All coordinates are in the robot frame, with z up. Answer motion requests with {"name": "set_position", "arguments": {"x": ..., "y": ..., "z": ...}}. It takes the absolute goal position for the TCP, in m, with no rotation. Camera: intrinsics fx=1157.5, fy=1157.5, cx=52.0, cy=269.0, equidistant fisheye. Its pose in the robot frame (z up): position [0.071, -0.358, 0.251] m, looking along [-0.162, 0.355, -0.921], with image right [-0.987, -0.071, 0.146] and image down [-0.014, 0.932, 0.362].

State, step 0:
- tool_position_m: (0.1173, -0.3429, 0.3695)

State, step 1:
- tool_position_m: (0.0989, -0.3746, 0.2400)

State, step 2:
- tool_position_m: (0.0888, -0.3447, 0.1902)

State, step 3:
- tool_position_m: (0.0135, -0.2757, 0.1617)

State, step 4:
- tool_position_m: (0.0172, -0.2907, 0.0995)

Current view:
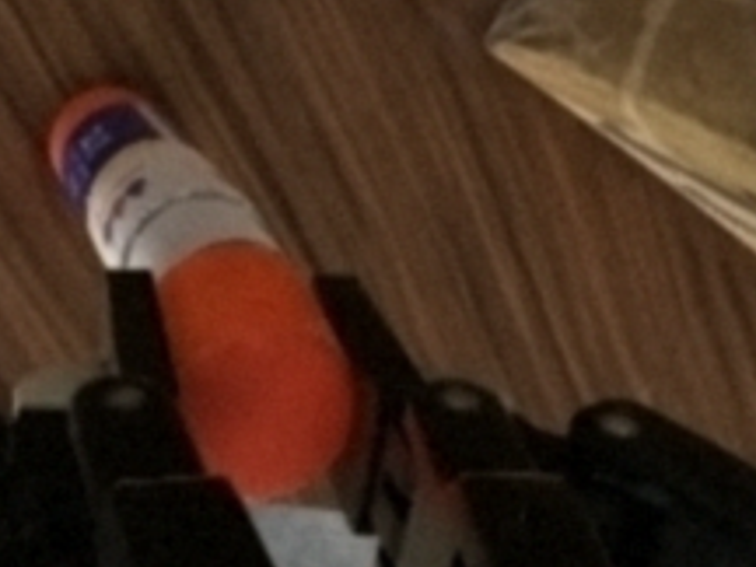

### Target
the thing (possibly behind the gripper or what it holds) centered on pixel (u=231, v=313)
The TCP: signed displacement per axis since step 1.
(-0.0817, 0.0839, -0.1405)
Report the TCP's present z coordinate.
0.0995
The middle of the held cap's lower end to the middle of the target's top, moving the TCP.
{"name": "set_position", "arguments": {"x": 0.0156, "y": -0.2914, "z": 0.0957}}
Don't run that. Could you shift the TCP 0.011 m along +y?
{"name": "set_position", "arguments": {"x": 0.0172, "y": -0.2797, "z": 0.0995}}
